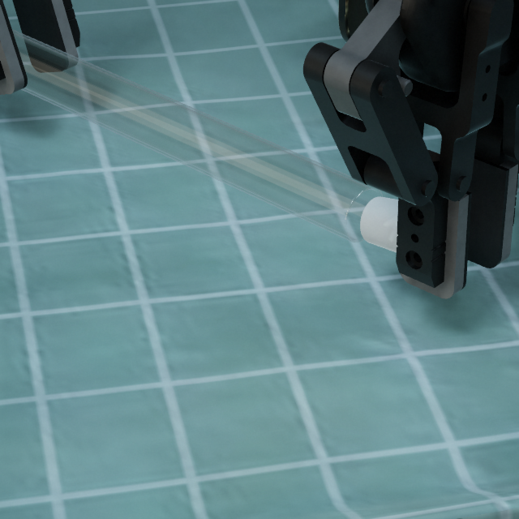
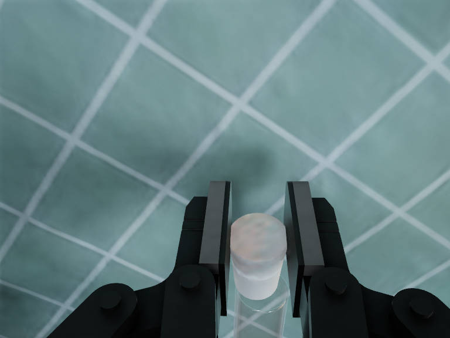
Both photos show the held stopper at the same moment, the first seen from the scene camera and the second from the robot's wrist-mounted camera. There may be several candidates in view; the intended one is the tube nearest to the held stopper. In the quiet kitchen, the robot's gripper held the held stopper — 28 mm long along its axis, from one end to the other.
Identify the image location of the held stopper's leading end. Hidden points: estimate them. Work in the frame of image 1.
(374, 219)
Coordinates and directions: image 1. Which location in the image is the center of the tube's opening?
(364, 215)
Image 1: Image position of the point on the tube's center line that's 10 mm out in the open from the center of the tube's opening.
(388, 225)
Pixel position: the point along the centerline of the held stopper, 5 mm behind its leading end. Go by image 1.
(385, 222)
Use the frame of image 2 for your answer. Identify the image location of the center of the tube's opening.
(262, 289)
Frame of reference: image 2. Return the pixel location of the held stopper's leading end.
(256, 281)
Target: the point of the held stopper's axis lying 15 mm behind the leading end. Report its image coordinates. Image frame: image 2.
(257, 258)
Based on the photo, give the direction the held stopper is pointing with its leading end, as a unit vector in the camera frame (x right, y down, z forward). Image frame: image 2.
[0.02, 0.70, 0.71]
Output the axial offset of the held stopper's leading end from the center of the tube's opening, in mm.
2.2
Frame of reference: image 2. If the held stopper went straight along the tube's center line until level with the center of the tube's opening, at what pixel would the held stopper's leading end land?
(255, 284)
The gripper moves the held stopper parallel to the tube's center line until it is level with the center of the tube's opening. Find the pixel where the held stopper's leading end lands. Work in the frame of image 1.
(369, 217)
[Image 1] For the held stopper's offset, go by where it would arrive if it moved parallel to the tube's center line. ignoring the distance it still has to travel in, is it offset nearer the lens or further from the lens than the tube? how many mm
further from the lens, 2.9 mm
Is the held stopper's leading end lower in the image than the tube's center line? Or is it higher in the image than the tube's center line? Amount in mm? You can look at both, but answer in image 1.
0.1 mm lower
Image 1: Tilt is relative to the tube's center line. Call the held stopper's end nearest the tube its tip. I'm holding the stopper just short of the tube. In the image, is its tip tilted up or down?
Down
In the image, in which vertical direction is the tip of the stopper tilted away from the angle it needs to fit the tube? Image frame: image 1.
Down
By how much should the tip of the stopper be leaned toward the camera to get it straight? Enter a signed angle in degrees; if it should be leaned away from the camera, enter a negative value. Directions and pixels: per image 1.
4°
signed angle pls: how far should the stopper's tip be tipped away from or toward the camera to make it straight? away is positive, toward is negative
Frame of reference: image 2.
-8°
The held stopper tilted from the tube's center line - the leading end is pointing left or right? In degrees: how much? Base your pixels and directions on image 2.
1° right
